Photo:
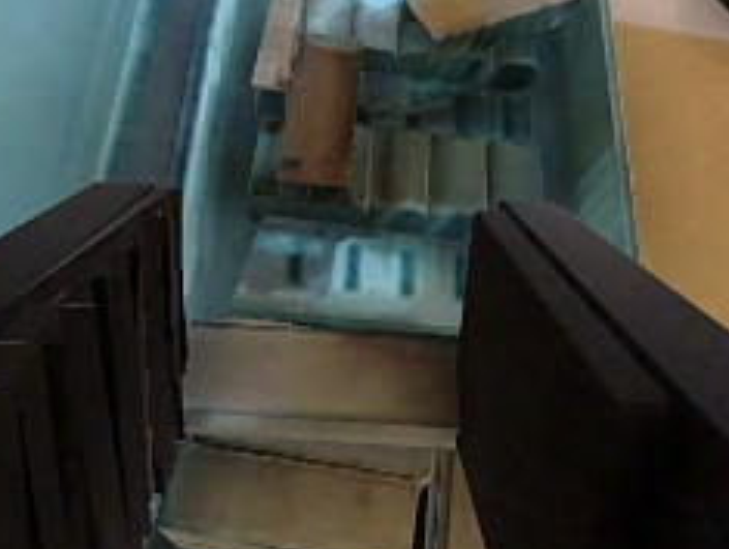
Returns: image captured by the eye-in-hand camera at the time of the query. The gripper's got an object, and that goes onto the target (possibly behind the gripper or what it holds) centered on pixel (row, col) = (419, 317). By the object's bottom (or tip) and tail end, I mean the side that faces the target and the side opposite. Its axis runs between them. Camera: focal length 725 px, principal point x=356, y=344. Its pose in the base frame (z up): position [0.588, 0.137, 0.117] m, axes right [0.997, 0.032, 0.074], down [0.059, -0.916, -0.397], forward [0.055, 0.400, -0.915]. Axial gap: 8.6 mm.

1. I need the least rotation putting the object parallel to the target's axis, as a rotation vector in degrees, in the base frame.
[5, 1, 0]
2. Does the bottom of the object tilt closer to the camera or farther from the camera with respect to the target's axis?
closer
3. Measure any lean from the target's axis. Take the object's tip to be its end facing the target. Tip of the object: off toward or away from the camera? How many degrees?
Toward, 5°
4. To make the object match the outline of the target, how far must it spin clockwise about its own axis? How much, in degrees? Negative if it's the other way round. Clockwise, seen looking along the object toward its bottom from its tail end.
6
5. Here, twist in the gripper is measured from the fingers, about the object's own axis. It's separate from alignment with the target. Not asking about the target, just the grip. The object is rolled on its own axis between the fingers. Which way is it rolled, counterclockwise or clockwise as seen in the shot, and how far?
Clockwise, 2°
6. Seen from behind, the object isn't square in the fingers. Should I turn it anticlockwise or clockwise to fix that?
anticlockwise
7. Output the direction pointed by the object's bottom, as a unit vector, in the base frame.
[0.02, -0.09, -1.00]
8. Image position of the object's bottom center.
x=323, y=395
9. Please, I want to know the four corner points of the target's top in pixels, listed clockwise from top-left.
x=207, y=359, x=442, y=399, x=433, y=481, x=186, y=440
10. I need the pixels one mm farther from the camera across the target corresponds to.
7.0
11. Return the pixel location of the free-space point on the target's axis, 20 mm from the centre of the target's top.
x=322, y=364
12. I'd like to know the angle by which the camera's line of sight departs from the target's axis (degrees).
18 degrees
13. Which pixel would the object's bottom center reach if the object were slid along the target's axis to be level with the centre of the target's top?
x=321, y=416
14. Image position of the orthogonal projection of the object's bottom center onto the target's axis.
x=319, y=398
